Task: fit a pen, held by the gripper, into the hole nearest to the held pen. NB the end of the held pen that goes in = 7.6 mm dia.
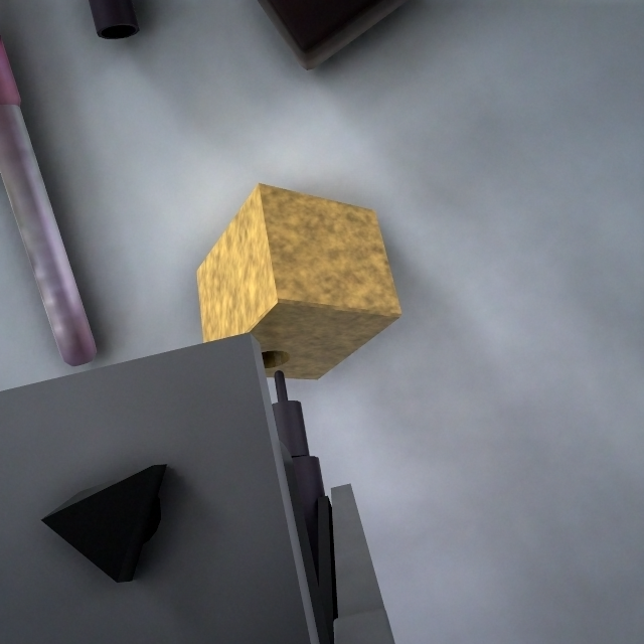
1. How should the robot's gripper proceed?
Move the pen 1.7 mm to the left. Then push it straight in.
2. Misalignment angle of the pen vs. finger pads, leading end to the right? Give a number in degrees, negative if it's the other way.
2
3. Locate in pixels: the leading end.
(278, 370)
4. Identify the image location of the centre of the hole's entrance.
(268, 359)
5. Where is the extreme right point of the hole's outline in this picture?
(290, 356)
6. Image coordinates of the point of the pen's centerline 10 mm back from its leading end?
(284, 413)
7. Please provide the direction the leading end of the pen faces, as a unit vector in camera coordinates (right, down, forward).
[-0.17, -0.90, 0.40]
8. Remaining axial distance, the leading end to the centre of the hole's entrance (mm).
2.9 mm
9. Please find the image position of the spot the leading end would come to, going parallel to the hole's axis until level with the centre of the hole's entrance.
(276, 358)
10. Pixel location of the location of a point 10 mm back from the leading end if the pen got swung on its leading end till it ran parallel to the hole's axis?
(284, 413)
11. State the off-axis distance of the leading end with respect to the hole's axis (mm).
1.8 mm
